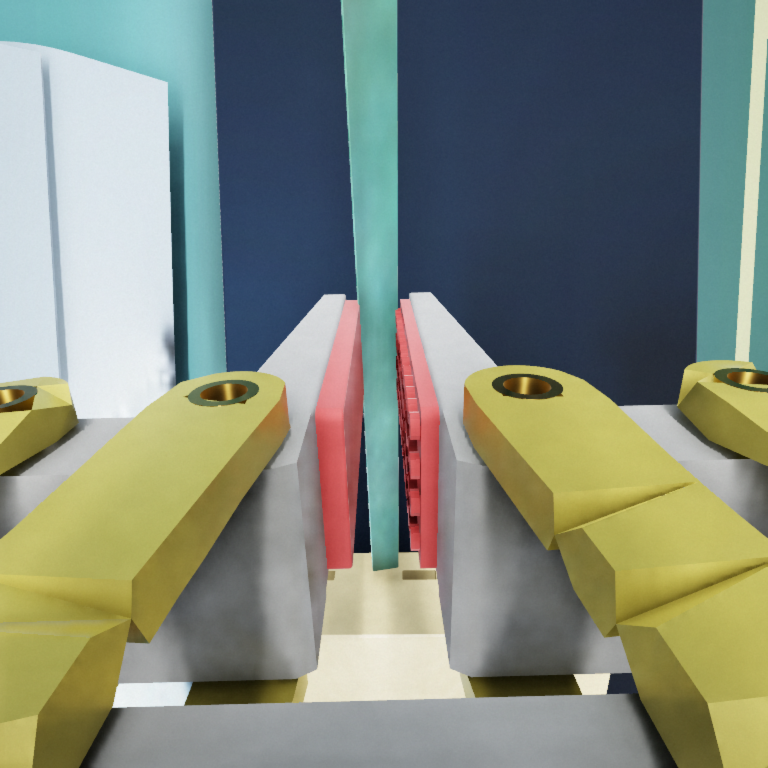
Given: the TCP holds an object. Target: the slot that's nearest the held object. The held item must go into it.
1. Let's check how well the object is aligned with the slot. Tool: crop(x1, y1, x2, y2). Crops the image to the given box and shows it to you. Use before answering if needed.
crop(310, 460, 480, 630)
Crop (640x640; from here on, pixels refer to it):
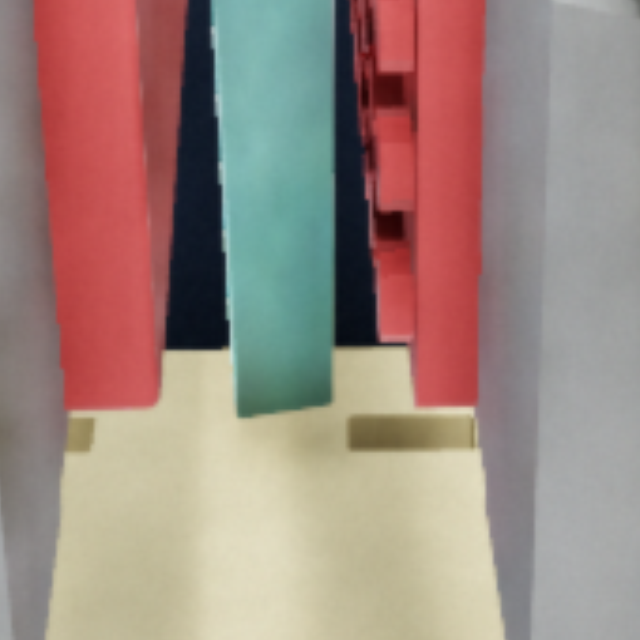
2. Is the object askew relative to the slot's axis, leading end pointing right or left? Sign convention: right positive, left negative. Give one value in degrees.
-0.7
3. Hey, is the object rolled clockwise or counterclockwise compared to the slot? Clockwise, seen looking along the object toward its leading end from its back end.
Counterclockwise
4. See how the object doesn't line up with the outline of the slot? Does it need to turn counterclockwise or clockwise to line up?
clockwise
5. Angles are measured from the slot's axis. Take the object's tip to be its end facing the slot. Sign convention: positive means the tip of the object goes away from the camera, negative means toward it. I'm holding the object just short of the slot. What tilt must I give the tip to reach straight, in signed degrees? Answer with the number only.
-14.6
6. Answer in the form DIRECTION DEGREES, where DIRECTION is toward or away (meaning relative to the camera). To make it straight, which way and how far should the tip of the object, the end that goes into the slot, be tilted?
toward 14.6
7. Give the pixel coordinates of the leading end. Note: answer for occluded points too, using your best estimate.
(283, 404)
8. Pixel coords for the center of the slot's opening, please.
(411, 432)
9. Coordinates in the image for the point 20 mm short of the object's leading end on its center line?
(279, 247)
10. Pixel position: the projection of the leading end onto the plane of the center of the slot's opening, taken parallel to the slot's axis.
(284, 431)
